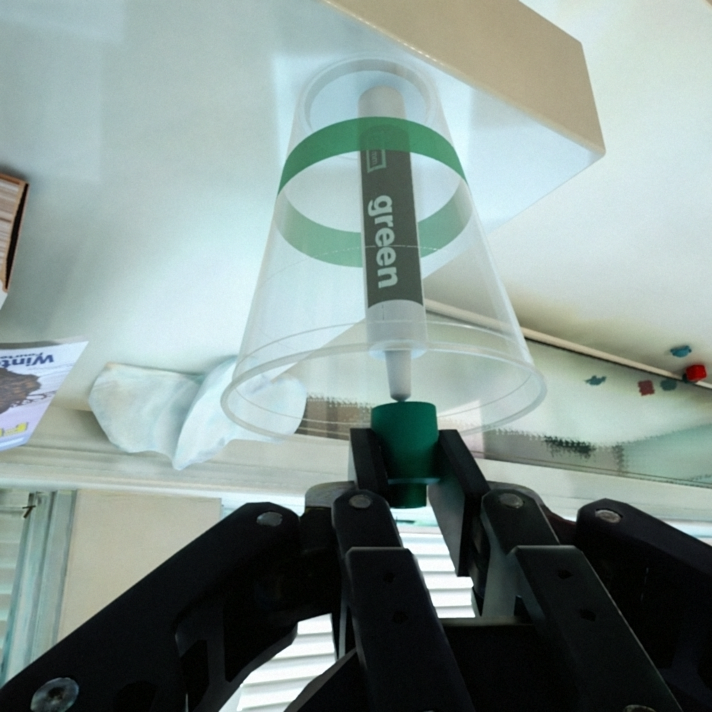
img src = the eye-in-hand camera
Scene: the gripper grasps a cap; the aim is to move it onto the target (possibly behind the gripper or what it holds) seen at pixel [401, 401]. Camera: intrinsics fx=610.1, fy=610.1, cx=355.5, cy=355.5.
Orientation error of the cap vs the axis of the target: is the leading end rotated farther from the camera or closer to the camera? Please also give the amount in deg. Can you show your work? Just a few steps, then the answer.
If it were straight, the cap would be seen about 73° from end-on
It's seen about 77° from end-on
Its back end leans 77 - 73 = 4° farther from the camera, so its leading end points closer to the camera
Final answer: closer, 4°
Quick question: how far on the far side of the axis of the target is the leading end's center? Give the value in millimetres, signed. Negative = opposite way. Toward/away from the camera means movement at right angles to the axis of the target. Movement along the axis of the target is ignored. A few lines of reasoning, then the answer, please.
Leading end at (402, 407), target at (401, 401)
Gap along the axis ≈ 2.3 mm
Pushed straight on, it lands at (402, 399)
Its miss has a component of 1.8 px closer to the camera
Scale that way ≈ 1.08 px/mm
Offset = 1.8 / 1.08 = 1.7 mm
Final answer: -1.7
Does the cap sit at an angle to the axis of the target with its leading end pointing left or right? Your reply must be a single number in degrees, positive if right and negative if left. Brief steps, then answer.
Leading end at (402, 407)
20 mm back along its center line: (405, 480)
If it were straight, that would be at (407, 479)
The difference has a component of 2.0 px left
At about 3.77 px/mm, that's 2.0 / 3.77 = 0.5 mm
Its back end leans asin(0.5 / 20) = 1° that way, so its leading end points right
Final answer: 1
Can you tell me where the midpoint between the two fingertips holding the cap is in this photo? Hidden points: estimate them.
(401, 460)
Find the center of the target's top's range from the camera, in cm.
17.3 cm
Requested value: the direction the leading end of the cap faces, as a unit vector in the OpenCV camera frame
[-0.01, -0.95, 0.31]
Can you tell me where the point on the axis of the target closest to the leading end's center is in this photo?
(401, 409)
